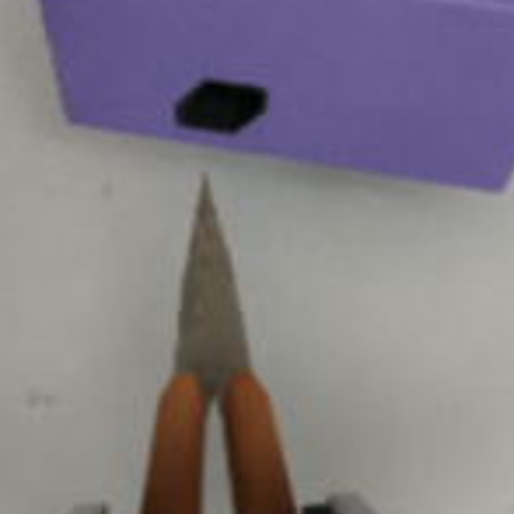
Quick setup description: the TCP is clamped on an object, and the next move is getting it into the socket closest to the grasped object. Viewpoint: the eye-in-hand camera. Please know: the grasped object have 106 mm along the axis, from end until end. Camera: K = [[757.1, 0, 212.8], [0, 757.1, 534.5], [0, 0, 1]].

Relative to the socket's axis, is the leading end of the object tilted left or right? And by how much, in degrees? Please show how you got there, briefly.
Leading end at (203, 174)
30 mm back along its center line: (214, 407)
If it were straight, that would be at (146, 383)
The difference has a component of 73.1 px right
At about 8.63 px/mm, that's 73.1 / 8.63 = 8.5 mm
Its tail end leans asin(8.5 / 30) = 16° that way, so its leading end points left
So: Left, 16°
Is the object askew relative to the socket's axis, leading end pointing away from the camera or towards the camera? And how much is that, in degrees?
Towards, 8°
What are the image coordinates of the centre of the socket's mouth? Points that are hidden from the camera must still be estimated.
(220, 107)
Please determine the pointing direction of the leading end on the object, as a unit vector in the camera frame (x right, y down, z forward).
[-0.04, -0.99, 0.12]
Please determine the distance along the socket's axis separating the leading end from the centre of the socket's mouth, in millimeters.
12.5 mm
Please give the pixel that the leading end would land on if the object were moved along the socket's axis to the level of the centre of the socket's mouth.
(224, 98)
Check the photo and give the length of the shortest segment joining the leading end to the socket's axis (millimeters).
1.6 mm
